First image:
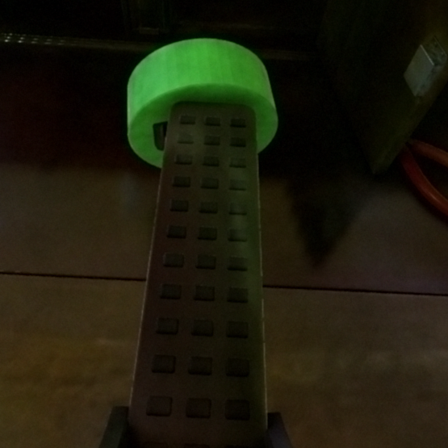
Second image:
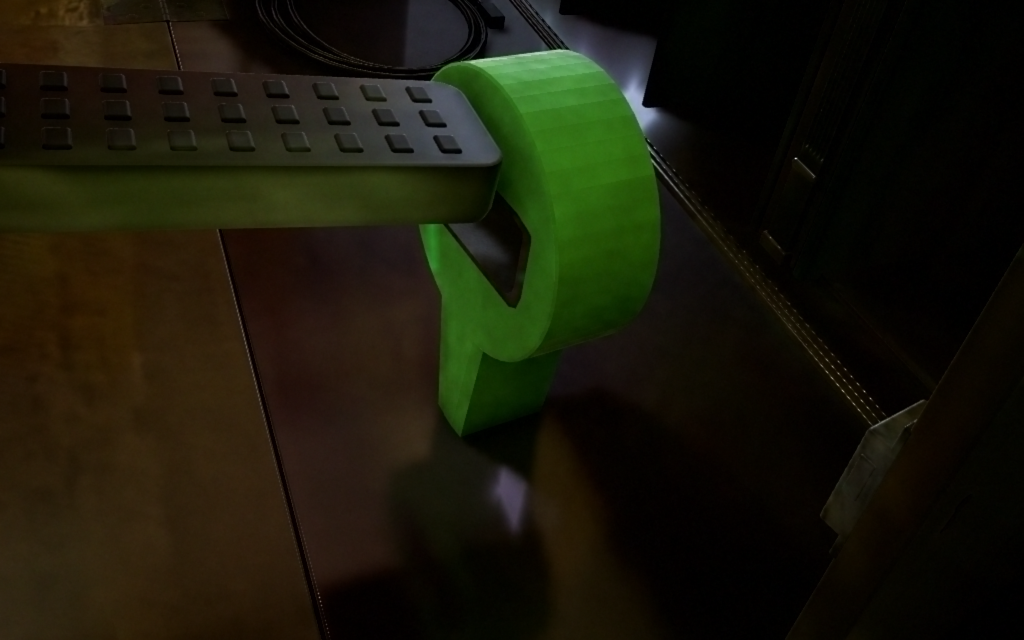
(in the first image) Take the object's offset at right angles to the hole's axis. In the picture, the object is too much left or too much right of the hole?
Too much right

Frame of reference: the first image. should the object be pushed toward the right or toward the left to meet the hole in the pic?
toward the left

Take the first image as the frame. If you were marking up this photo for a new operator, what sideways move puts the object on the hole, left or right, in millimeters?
Left, 7 mm

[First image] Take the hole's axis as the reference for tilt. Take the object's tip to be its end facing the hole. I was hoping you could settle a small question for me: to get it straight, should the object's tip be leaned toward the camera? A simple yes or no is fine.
Yes

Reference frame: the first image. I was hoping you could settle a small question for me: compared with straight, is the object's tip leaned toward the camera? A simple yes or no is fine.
No

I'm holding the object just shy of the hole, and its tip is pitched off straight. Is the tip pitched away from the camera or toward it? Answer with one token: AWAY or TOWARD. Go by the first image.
AWAY

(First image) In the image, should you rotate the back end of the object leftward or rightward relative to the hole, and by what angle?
Rightward, 8°

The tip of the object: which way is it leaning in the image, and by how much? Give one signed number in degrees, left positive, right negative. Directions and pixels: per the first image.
-8°

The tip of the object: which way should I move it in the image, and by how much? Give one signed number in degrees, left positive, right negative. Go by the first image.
8°

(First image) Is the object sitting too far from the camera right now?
No

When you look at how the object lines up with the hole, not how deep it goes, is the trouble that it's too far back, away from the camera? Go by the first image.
No
